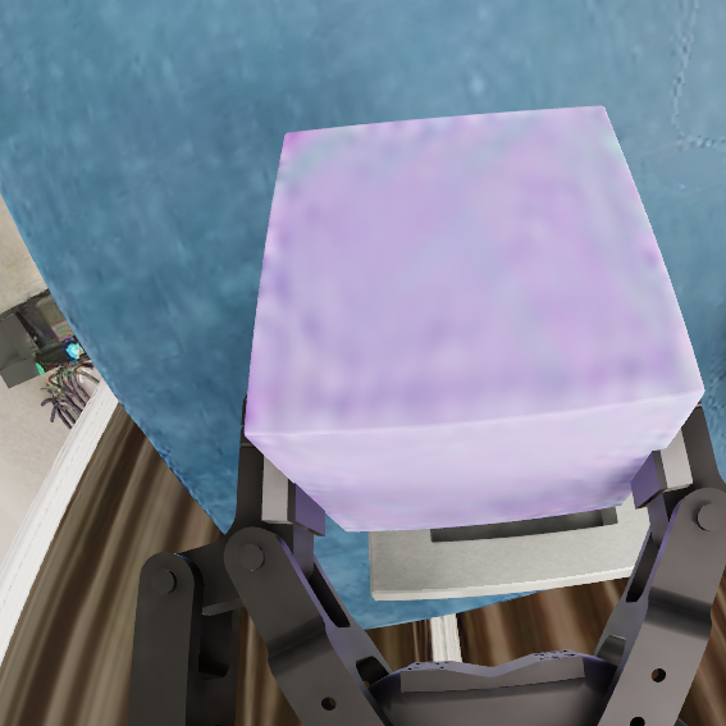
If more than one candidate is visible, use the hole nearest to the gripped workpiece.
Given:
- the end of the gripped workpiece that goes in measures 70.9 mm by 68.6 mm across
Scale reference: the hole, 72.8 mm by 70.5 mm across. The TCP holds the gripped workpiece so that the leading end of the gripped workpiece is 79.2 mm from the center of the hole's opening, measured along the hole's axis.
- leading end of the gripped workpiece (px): [473, 404]
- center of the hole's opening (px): [516, 451]
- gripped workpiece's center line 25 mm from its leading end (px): [468, 363]
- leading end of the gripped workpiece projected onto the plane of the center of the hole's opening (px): [454, 481]
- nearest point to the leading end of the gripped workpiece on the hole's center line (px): [557, 363]
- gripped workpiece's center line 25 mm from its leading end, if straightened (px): [482, 363]
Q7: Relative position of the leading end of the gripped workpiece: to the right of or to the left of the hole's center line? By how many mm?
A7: 18.7 mm left
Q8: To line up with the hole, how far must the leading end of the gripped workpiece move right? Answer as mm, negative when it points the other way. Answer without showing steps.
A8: +18.7
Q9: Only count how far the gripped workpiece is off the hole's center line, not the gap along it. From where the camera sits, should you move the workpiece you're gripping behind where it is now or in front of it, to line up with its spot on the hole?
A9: Behind
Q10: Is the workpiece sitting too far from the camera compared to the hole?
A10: No
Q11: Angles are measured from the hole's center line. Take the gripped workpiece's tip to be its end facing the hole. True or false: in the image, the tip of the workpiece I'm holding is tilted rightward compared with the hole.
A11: True
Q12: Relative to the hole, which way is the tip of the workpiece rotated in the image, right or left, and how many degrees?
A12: Right, 7 degrees
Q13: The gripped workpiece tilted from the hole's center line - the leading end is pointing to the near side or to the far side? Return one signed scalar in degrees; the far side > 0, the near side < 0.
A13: +3
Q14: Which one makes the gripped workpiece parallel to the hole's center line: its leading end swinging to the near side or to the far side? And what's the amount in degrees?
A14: 3° to the near side
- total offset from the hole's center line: 28.0 mm
